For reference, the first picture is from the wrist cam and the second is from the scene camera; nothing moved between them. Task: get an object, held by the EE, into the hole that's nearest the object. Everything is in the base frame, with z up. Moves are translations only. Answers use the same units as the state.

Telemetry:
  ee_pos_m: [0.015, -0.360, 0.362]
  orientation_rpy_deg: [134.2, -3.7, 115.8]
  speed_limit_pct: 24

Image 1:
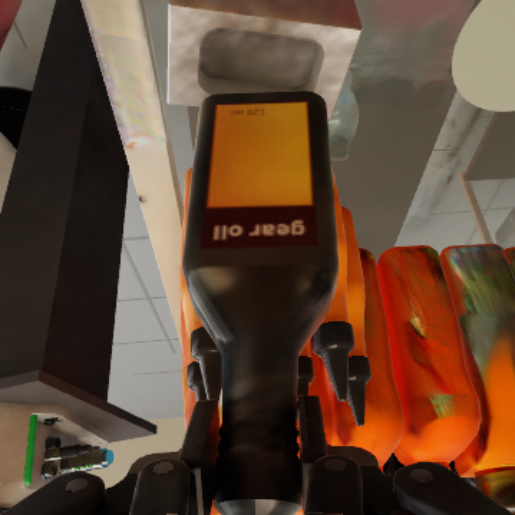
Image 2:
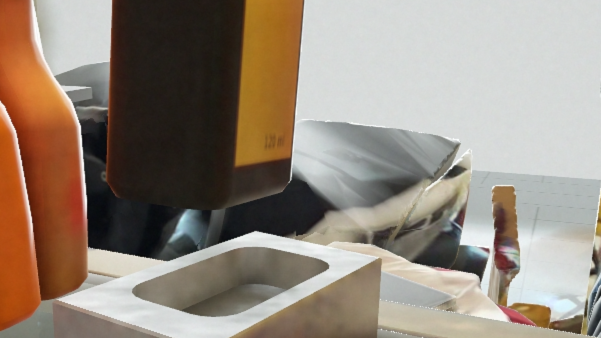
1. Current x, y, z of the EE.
[0.015, -0.360, 0.362]

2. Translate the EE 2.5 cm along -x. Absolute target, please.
[-0.010, -0.360, 0.362]
